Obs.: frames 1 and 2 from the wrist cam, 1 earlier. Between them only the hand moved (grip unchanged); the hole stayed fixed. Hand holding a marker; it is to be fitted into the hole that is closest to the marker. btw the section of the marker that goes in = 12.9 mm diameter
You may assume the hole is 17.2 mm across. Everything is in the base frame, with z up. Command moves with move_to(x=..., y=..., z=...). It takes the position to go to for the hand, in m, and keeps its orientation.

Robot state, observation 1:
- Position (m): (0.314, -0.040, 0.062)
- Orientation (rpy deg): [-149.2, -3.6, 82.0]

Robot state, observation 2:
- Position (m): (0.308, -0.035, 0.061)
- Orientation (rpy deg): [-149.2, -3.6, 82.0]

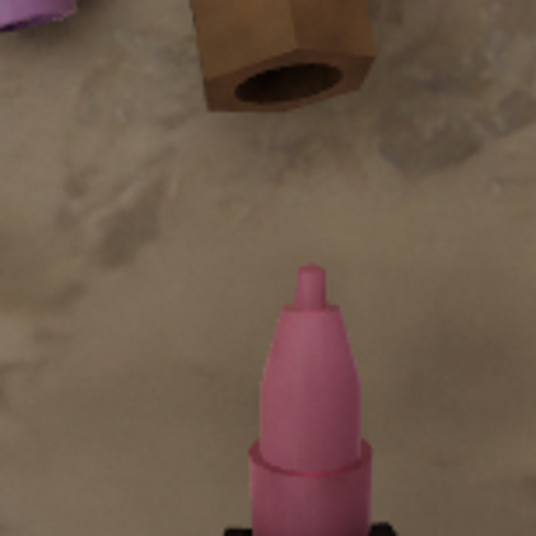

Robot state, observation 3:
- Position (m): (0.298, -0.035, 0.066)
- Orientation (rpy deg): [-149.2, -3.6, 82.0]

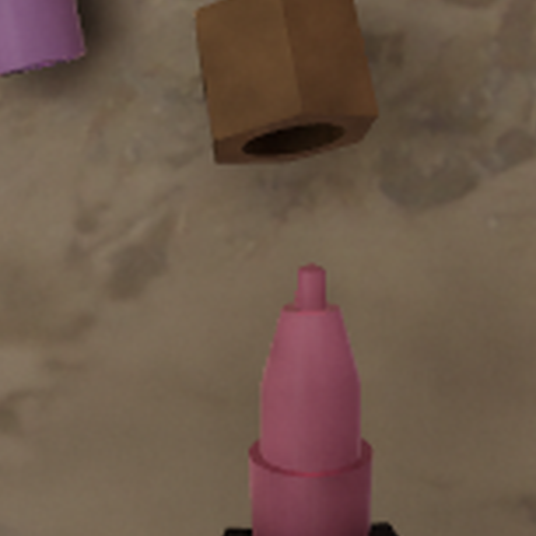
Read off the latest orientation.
[-149.2, -3.6, 82.0]
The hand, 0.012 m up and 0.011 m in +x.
move_to(x=0.309, y=-0.035, z=0.078)
